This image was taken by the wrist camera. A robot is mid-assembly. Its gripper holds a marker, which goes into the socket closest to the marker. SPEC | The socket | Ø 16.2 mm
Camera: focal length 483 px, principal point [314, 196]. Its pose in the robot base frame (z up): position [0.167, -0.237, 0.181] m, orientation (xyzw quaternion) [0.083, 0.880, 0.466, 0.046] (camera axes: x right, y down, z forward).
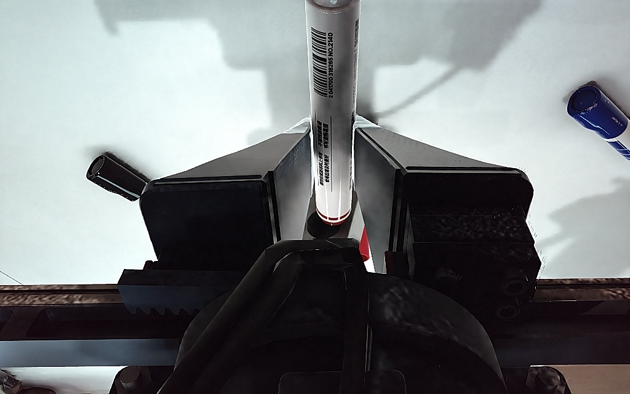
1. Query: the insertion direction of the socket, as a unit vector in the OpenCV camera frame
[0.19, 0.55, 0.81]
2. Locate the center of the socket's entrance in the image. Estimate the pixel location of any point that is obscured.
[323, 223]
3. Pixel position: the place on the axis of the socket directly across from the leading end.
[322, 219]
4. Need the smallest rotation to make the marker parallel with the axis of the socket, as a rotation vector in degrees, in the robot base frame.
[2, 0, 9]
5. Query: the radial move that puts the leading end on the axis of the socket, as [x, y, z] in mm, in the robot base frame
[5.4, 0.0, 1.7]
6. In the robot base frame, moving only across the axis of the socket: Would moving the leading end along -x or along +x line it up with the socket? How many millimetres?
+x, 5.4 mm
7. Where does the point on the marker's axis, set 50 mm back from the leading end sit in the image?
[333, 145]
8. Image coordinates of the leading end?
[333, 214]
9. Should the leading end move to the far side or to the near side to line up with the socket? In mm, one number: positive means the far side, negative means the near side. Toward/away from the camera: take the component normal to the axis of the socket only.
-0.3
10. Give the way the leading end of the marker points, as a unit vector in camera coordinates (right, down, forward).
[0.03, 0.54, 0.84]
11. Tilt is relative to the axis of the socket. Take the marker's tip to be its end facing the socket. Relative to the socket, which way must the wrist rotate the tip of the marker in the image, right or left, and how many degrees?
Right, 8 degrees
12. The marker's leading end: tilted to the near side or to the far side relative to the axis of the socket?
far side
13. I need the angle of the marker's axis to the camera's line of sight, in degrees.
30°
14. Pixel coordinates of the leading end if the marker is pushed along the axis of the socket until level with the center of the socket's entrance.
[335, 219]
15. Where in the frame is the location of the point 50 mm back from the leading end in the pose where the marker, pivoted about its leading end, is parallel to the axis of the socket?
[312, 144]
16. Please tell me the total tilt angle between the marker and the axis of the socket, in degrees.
9°
